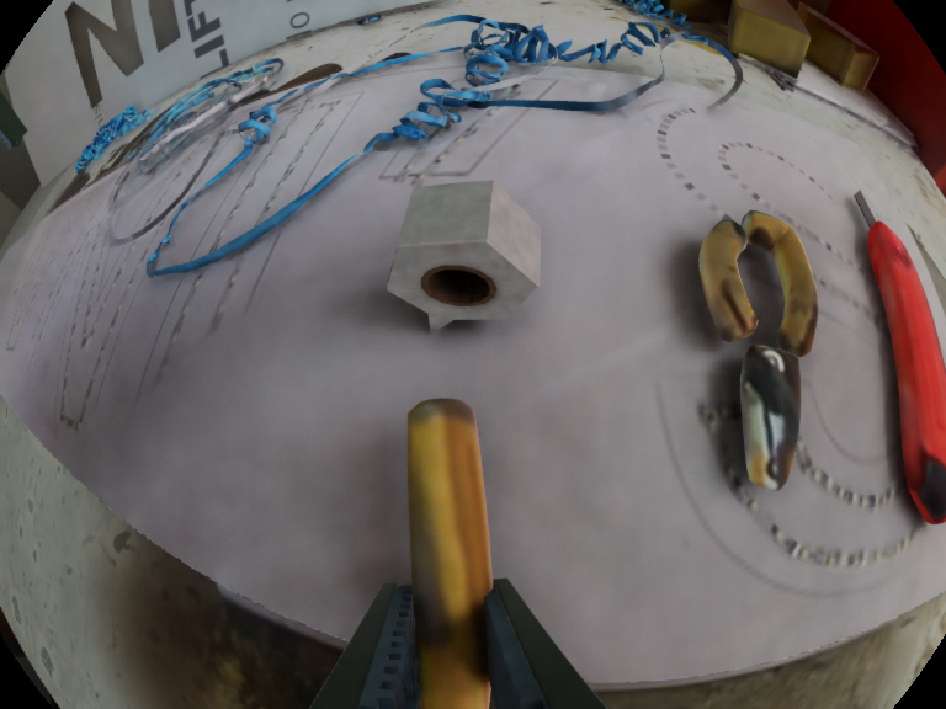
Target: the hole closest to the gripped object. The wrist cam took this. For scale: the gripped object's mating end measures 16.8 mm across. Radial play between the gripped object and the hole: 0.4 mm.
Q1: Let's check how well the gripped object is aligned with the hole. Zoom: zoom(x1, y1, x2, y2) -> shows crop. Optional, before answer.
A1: zoom(220, 100, 770, 650)
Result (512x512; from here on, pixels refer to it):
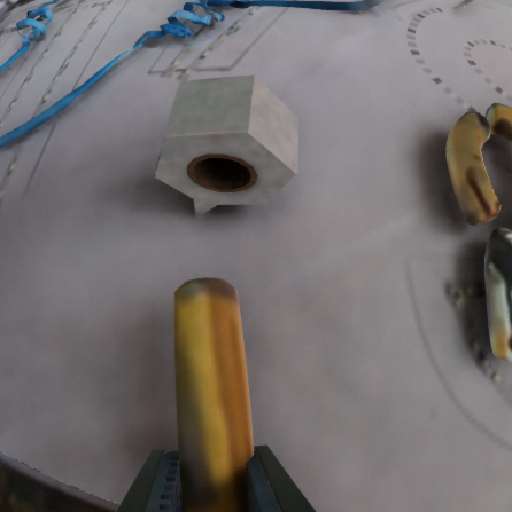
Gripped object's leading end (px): (206, 282)
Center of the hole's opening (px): (221, 174)
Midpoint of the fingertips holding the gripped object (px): (212, 491)
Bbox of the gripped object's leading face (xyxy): [180, 275, 232, 287]
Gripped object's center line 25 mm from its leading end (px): (208, 381)
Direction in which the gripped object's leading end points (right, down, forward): [-0.03, -0.94, 0.35]
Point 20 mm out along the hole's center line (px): (213, 236)
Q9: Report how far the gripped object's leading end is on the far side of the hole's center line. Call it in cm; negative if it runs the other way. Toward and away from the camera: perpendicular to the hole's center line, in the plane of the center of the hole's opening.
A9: -0.25
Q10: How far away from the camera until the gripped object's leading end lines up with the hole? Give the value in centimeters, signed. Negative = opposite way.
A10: 0.25
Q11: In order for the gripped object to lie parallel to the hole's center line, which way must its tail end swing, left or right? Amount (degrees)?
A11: 8 degrees left
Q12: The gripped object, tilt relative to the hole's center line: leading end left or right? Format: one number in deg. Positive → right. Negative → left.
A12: -8
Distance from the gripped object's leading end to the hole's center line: 0.25 cm
